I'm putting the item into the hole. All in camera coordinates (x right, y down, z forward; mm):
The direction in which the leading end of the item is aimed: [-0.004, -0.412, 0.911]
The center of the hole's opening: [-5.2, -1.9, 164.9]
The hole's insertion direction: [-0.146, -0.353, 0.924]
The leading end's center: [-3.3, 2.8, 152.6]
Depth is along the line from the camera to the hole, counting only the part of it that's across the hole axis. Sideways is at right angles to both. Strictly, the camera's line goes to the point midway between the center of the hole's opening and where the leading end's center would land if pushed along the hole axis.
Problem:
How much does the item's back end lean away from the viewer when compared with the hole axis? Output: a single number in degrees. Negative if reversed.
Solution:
1

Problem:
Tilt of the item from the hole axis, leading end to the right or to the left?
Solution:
Right

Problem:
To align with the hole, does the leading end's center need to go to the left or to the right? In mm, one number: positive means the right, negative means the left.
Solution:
0
